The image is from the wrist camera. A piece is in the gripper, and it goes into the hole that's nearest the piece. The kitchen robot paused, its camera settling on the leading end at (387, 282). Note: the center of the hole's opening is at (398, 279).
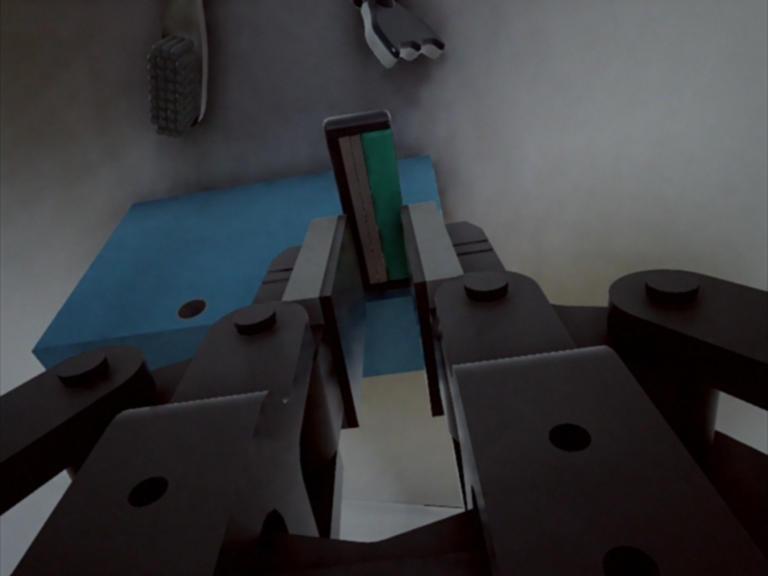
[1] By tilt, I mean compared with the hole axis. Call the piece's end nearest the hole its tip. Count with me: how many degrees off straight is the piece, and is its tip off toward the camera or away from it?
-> 7 degrees, away from the camera.

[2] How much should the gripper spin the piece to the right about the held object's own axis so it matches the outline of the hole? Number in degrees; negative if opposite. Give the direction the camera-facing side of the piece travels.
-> -1
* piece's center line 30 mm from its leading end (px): (364, 162)

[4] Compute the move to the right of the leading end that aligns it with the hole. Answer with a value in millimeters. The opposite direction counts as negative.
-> 3

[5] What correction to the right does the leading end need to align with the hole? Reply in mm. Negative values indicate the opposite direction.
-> 3

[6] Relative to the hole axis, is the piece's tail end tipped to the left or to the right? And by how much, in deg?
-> right, 1°
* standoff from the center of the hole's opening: 1 mm
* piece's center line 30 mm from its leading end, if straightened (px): (360, 152)
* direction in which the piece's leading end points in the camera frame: [0.14, 0.69, 0.71]

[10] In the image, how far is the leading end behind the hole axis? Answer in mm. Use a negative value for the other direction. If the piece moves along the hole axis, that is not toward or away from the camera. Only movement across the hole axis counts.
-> -1
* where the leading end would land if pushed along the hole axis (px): (387, 285)
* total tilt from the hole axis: 7°
